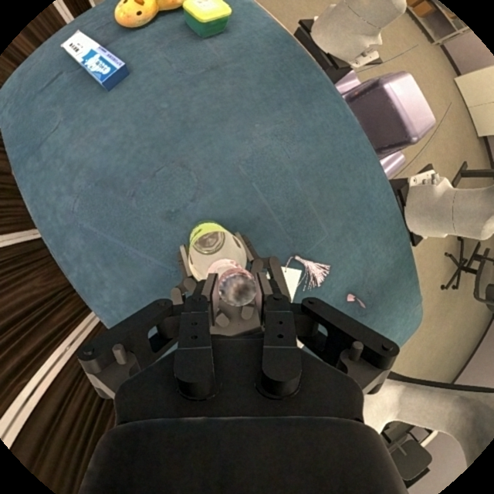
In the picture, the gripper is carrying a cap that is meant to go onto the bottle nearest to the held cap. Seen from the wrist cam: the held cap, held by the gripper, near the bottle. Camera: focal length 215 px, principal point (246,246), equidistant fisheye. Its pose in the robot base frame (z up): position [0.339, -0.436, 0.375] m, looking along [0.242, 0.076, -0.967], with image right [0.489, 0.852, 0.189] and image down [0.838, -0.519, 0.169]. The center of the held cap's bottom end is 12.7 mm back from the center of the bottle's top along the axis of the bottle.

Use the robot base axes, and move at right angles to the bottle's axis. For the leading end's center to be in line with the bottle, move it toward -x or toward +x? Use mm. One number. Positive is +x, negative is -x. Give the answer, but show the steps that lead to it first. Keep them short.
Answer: Move to the right ≈ -5.9 mm, along [0.20, 0.98, 0.00]
Move away from the viewer ≈ -2.2 mm, along [0.98, -0.20, 0.00]
x: -5.9 × 0.2 + -2.2 × 0.98 = -3.3 mm
Final answer: -3.3
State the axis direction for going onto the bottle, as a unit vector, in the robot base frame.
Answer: [0.00, 0.00, -1.00]
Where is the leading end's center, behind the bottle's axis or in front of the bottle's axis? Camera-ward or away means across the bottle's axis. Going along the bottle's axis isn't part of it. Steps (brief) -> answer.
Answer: Leading end at (237,285), bottle at (226,280)
Gap along the axis ≈ 12.7 mm
Pushed straight on, it lands at (234,279)
Its miss has a component of 2.6 px away from the viewer
Scale that way ≈ 1.17 px/mm
Offset = 2.6 / 1.17 = 2.2 mm
Final answer: Behind
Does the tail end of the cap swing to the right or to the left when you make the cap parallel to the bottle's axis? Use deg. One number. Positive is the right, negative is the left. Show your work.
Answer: Leading end at (237,285)
10 mm back along its center line: (236,291)
If it were straight, that would be at (239,290)
The difference has a component of 2.4 px to the left
At about 1.41 px/mm, that's 2.4 / 1.41 = 1.7 mm
Its tail end leans asin(1.7 / 10) = 10° that way, so its leading end points to the right
Final answer: +10
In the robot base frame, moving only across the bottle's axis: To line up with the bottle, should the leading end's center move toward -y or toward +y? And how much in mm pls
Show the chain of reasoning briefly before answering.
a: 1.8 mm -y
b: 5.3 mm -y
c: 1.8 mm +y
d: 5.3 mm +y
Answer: Move to the right ≈ -5.9 mm, along [0.20, 0.98, 0.00]
Move away from the viewer ≈ -2.2 mm, along [0.98, -0.20, 0.00]
y: -5.9 × 0.98 + -2.2 × -0.2 = -5.3 mm
Final answer: b
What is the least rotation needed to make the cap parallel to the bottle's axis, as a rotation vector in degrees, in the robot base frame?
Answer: [-10, -1, 0]
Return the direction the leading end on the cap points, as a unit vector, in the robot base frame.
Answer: [-0.01, 0.18, -0.98]
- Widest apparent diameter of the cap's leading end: 38 px
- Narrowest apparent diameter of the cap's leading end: 34 px
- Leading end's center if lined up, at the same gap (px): (228,285)
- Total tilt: 10°
